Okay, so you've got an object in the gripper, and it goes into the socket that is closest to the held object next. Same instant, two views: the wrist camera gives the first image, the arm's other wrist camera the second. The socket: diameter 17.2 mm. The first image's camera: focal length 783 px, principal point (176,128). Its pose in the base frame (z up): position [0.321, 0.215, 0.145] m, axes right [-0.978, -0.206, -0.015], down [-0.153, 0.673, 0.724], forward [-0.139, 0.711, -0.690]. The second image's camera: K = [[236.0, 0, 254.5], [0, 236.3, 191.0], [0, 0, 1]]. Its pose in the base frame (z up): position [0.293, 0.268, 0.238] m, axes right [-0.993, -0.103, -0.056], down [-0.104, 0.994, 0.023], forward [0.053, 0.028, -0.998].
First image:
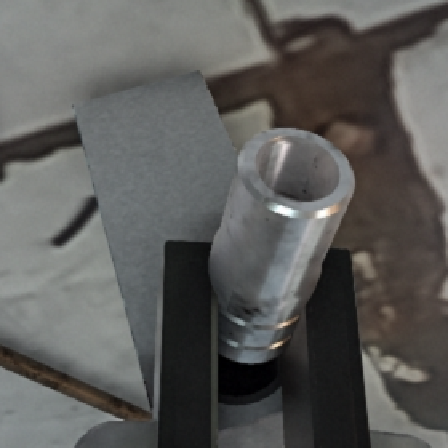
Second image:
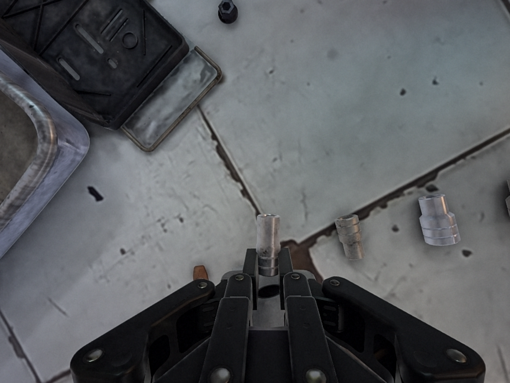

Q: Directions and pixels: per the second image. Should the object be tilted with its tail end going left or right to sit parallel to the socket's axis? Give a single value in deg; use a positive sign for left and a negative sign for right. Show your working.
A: Leading end at (267,272)
30 mm back along its center line: (268,228)
If it were straight, that would be at (258,229)
The difference has a component of 10.0 px right
At about 1.47 px/mm, that's 10.0 / 1.47 = 6.8 mm
Its tail end leans asin(6.8 / 30) = 13° that way, so its leading end points left
Answer: +13

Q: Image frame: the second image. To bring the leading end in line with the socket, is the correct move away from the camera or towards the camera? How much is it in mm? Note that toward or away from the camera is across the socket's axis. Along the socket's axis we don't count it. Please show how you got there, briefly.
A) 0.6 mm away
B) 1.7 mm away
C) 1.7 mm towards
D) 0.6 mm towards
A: The second image: leading end at (267,272), socket at (269,291)
The first image: leading end at (244,319), socket at (236,350)
Let g be the gap along the axis, d the offset away from the second image's camera, and s the offset to the right in the second image
s ≈ 1.9 mm
In the second image it looks 11.6 mm out along the axis: 0.92 g + 0.4 d = 11.6
In the first image it looks 4.8 mm out along the axis: 0.47 g + 0.88 d + 0.01 s = 4.8
Solving: g = 13.3 mm, d = -1.7 mm
Answer: B

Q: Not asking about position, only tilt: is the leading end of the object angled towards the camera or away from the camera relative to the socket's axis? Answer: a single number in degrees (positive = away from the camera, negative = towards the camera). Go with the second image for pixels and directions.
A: +1
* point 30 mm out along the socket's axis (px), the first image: (224,255)
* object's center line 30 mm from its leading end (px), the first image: (282,209)
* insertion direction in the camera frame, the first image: [0.12, 0.69, 0.72]
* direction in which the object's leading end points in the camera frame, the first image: [-0.11, 0.68, 0.72]
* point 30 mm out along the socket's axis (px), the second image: (259,248)
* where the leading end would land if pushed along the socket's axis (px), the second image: (272,291)
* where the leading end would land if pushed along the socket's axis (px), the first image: (248,357)

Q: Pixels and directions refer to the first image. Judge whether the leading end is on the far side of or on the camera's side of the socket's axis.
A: camera's side

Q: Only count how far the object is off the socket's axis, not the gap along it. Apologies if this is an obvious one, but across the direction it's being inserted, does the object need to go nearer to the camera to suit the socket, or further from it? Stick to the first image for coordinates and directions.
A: further

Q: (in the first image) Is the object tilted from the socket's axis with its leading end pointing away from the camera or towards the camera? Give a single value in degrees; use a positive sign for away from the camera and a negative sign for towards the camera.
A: +1
